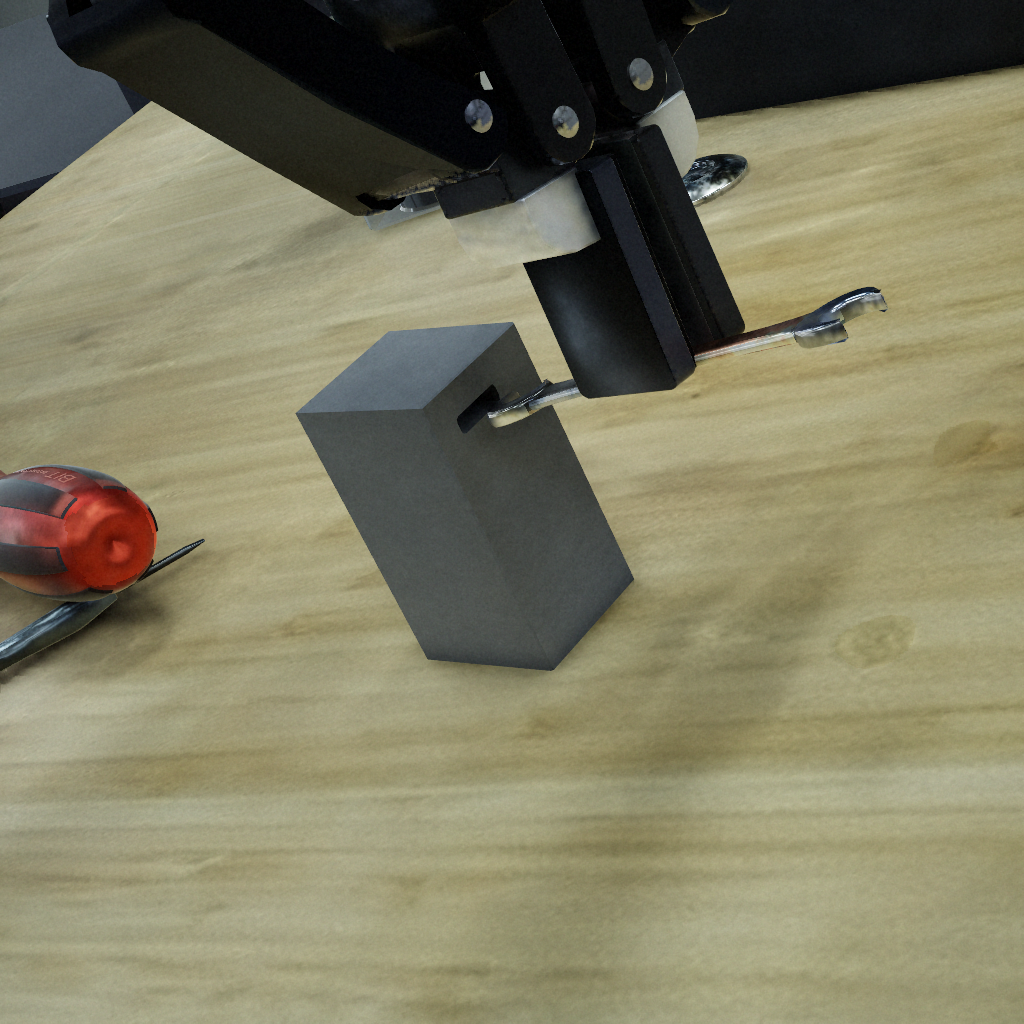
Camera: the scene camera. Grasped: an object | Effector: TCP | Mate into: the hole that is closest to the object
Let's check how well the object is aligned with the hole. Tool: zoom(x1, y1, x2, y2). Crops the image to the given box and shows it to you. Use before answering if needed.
zoom(420, 280, 660, 520)
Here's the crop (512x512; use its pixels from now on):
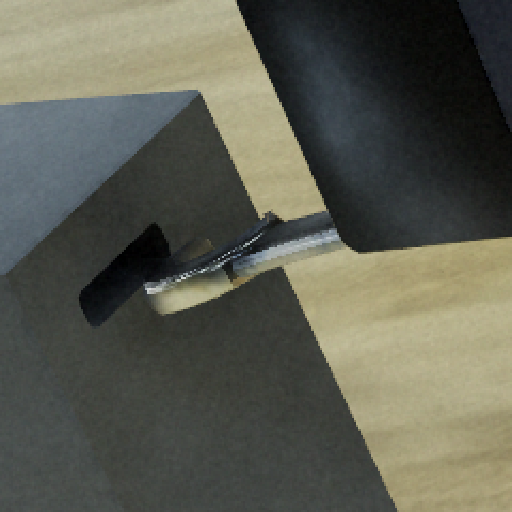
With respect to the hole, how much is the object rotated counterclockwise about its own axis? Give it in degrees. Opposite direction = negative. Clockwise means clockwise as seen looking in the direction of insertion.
-3
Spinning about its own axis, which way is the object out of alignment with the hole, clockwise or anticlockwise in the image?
It's out clockwise.
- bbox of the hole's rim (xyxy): [78, 222, 170, 327]
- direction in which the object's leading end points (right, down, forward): [-0.60, 0.12, 0.79]
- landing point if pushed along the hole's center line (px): x=124, y=277
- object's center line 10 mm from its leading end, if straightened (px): x=256, y=272
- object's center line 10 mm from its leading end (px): x=242, y=255
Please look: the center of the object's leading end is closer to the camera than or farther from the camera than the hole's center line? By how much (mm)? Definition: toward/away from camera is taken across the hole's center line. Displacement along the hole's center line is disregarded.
0.0 mm
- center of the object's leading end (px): x=167, y=275
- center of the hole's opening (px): x=125, y=275
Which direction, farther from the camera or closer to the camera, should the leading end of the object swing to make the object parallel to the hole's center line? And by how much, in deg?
8° closer
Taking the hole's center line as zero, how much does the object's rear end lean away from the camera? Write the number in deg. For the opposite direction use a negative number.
-8
